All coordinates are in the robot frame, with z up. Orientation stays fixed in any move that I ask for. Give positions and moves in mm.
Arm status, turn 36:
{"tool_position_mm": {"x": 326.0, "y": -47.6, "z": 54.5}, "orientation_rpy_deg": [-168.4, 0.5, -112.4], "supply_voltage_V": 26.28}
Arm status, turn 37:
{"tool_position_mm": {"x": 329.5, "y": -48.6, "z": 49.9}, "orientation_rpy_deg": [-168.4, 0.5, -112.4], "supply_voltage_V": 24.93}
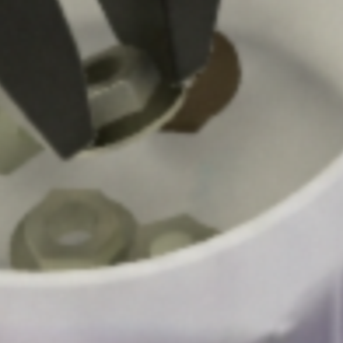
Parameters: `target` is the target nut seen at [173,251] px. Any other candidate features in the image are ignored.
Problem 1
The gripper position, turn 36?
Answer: {"x": 326.0, "y": -47.6, "z": 54.5}
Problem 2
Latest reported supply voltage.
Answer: 24.93 V
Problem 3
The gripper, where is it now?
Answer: {"x": 329.5, "y": -48.6, "z": 49.9}
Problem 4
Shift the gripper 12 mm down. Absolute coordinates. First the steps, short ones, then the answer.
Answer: Now at {"x": 329.5, "y": -48.6, "z": 49.9}
Move by {"x": 0.0, "y": 0.0, "z": -12.0}
x: 329.5 + 0.0 = 329.5
y: -48.6 + 0.0 = -48.6
z: 49.9 - 12.0 = 37.9
Final answer: {"x": 329.5, "y": -48.6, "z": 37.9}
